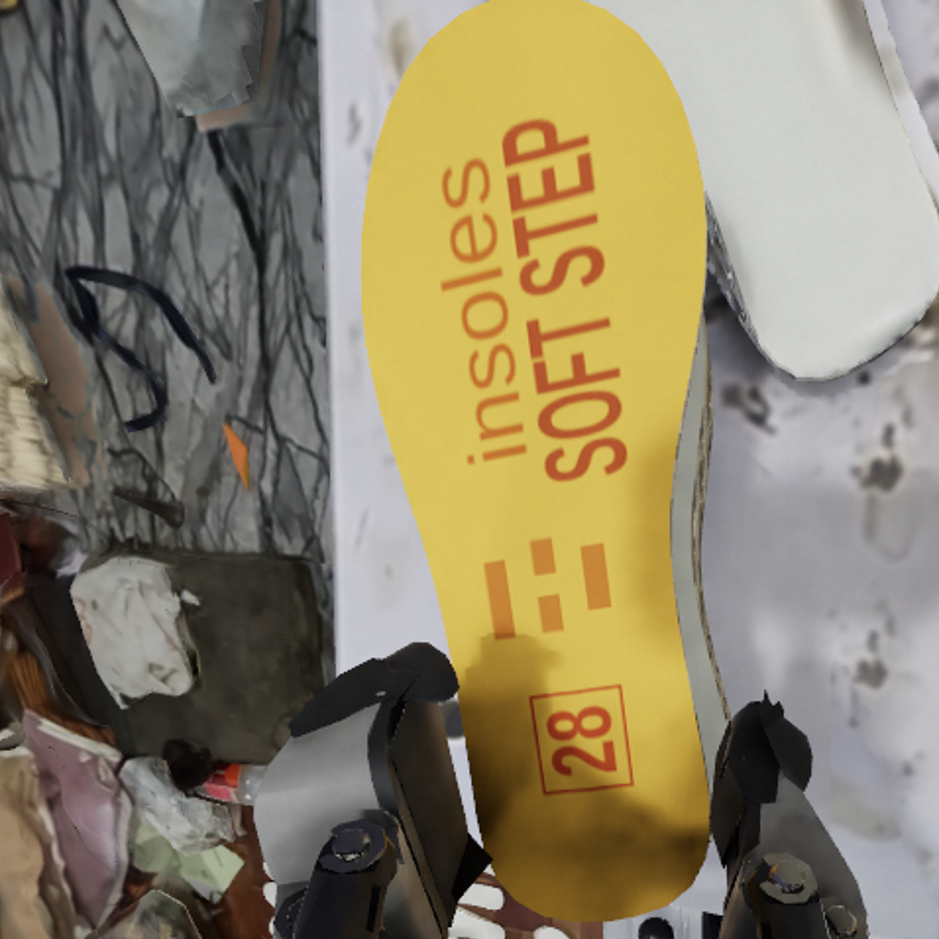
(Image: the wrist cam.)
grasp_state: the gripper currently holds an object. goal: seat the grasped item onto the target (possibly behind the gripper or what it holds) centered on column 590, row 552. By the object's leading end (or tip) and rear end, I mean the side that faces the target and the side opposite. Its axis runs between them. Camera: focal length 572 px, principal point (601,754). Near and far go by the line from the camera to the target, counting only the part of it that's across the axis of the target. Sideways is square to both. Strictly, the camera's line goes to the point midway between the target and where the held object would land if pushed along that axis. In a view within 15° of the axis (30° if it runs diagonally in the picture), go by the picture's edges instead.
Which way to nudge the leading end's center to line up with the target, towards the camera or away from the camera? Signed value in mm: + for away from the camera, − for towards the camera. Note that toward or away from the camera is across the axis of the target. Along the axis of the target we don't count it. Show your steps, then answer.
Leading end at (541,511), target at (590,552)
Gap along the axis ≈ 39.0 mm
Pushed straight on, it lands at (585,534)
Its miss has a component of 11.8 px away from the camera
Scale that way ≈ 3.31 px/mm
Offset = 11.8 / 3.31 = 3.6 mm
Answer: -3.6
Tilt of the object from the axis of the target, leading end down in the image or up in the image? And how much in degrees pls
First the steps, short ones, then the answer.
Leading end at (541,511)
10 mm back along its center line: (530,498)
If it were straight, that would be at (526,503)
The difference has a component of 6.0 px up in the image
At about 4.98 px/mm, that's 6.0 / 4.98 = 1.2 mm
Its rear end leans asin(1.2 / 10) = 7° that way, so its leading end points down in the image
Answer: down, 7°
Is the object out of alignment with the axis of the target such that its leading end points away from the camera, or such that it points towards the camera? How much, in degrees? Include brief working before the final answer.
Leading end at (541,511)
10 mm back along its center line: (530,498)
If it were straight, that would be at (526,503)
The difference has a component of 1.8 px towards the camera
At about 4.52 px/mm, that's 1.8 / 4.52 = 0.4 mm
Its rear end leans asin(0.4 / 10) = 2° that way, so its leading end points away from the camera
Answer: away, 2°
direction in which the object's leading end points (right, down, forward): [0.14, -0.14, 0.98]
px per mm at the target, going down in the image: 3.5
